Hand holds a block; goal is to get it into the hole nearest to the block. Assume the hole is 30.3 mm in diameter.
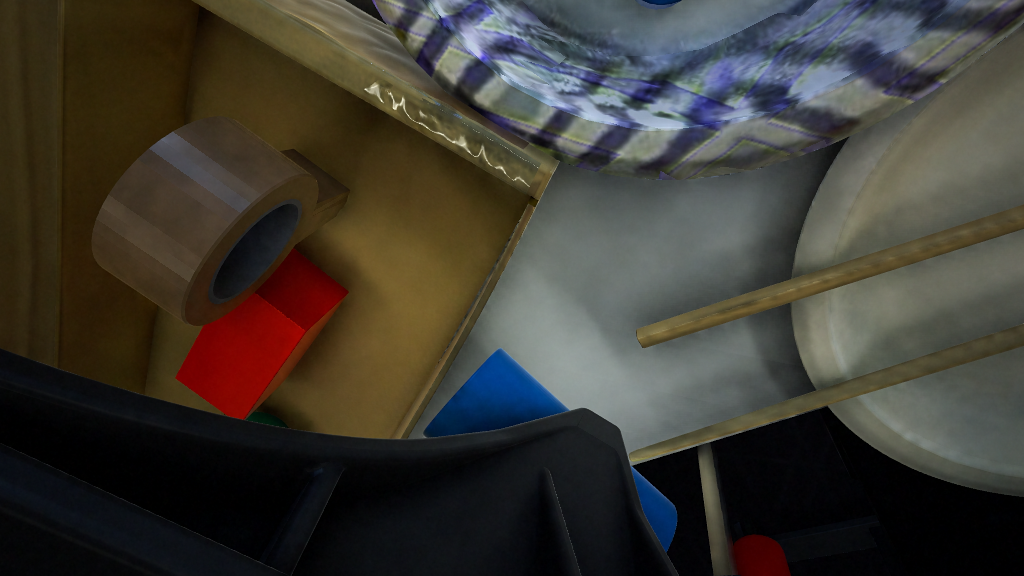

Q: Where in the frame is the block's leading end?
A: (462, 389)
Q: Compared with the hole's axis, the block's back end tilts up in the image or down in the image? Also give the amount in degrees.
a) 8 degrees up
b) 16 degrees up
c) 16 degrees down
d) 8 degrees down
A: d
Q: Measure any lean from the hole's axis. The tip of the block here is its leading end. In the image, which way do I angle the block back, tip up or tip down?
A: Tip down
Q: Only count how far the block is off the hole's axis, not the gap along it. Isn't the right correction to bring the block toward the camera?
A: No
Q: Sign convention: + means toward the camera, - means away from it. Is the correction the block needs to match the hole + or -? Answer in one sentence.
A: The correction is -.
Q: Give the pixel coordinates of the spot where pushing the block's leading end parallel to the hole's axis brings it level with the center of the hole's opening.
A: (254, 243)
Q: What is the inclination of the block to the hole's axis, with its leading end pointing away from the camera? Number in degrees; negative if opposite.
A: 10
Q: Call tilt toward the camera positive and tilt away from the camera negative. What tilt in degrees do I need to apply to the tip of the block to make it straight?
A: +10°
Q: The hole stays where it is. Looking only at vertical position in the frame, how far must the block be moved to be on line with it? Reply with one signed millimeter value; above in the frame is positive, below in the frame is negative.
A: -1.0 mm
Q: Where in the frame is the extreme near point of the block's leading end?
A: (461, 386)
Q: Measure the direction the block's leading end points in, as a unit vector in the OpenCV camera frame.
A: [-0.74, -0.66, 0.09]
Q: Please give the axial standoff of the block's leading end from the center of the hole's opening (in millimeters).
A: 63.0 mm
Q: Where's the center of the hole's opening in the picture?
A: (258, 251)
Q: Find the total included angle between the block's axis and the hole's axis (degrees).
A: 12 degrees
